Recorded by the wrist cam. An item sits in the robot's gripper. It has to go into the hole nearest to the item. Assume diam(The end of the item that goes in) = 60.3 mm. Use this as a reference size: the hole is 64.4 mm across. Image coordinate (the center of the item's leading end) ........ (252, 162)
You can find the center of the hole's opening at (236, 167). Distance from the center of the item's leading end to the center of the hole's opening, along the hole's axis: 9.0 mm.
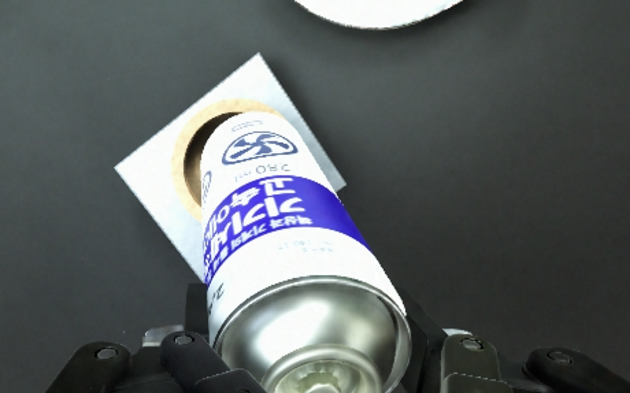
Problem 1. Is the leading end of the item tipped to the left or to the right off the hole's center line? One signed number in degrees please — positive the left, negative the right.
2

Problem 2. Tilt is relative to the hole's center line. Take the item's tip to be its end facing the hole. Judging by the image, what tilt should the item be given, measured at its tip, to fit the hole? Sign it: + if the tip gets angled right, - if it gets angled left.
2°

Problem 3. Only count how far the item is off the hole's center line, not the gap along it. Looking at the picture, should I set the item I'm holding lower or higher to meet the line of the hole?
lower

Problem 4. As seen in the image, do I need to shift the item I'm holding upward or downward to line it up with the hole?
downward

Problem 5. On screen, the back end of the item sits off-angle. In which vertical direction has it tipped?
Down

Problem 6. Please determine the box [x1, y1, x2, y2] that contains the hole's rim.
[183, 112, 290, 220]

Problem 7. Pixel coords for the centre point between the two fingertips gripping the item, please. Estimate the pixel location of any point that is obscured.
(288, 302)

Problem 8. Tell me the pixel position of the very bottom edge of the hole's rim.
(235, 221)

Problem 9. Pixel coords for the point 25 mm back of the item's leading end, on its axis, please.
(257, 178)

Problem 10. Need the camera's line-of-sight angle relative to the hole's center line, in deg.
4

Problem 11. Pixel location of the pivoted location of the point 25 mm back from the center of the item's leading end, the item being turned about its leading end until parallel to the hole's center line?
(255, 164)

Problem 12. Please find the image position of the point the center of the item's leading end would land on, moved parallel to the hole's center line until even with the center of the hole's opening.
(251, 162)
